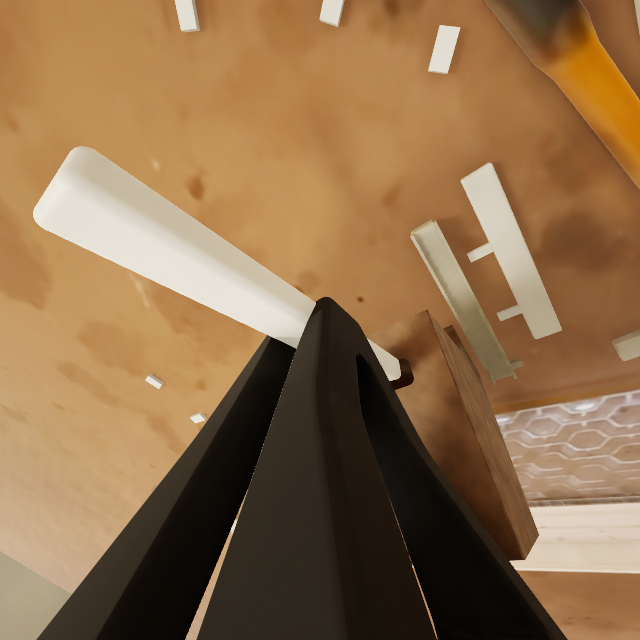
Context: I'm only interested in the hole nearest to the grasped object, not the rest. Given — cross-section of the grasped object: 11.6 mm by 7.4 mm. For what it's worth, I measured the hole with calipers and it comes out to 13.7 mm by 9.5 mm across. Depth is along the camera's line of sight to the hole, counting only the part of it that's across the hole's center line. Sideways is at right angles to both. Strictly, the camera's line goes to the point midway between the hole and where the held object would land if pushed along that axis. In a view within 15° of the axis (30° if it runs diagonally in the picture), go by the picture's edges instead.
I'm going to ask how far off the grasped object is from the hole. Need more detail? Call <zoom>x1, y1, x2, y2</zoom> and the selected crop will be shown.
<zoom>330, 310, 440, 420</zoom>
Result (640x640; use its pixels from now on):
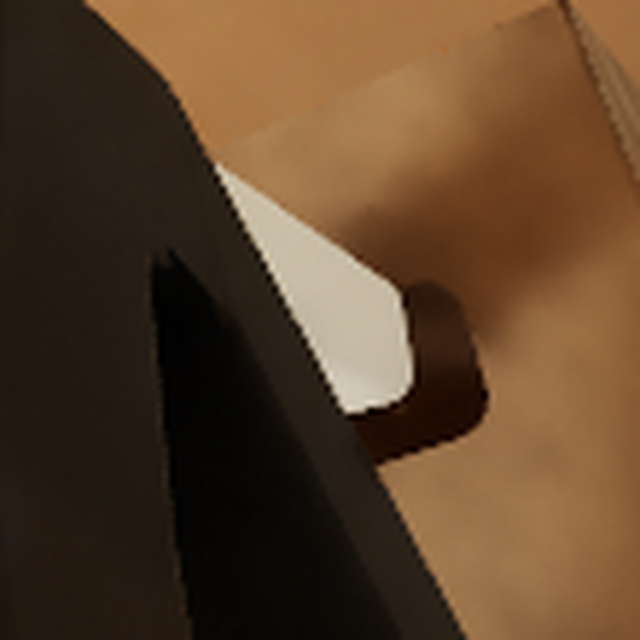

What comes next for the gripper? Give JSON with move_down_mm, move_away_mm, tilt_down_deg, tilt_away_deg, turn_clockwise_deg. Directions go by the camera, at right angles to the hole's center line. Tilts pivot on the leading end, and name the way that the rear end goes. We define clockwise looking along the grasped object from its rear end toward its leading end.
{"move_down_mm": -0.1, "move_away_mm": -2.1, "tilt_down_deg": -1, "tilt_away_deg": 0, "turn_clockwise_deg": -6}

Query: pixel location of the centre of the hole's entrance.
(363, 385)

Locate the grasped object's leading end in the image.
(323, 363)

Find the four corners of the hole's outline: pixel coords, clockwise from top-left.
(242, 349), (450, 269), (499, 425), (277, 499)

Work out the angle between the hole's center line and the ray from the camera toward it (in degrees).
28 degrees

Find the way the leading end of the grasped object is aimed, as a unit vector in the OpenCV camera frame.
[0.59, 0.38, 0.71]

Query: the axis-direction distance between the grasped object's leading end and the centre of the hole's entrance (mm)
1.4 mm
